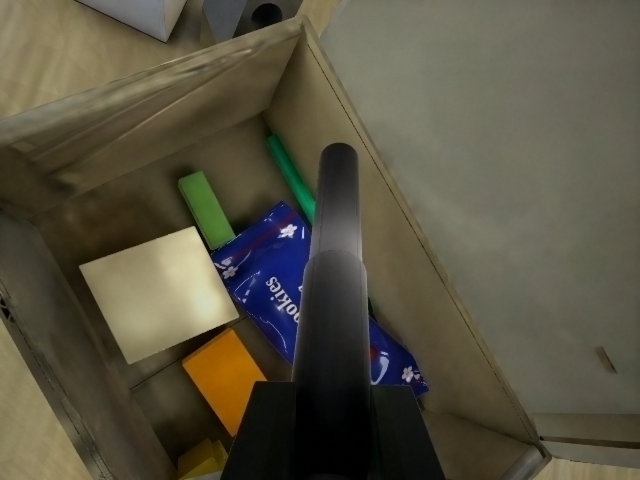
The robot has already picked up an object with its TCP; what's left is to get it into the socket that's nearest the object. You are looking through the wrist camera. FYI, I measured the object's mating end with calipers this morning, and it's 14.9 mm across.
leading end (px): [339, 159]
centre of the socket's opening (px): [266, 18]
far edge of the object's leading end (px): [344, 175]
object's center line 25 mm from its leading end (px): [337, 194]
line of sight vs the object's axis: 28 degrees
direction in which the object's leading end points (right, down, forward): [0.05, -0.63, 0.78]
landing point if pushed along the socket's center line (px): [263, 2]

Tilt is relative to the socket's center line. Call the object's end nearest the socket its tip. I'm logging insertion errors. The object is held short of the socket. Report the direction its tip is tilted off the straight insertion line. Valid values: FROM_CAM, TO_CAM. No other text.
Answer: FROM_CAM

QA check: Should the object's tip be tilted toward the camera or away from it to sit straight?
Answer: The tip should be tilted 31° toward the camera.

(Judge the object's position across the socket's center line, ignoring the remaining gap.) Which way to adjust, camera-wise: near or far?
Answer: Far.
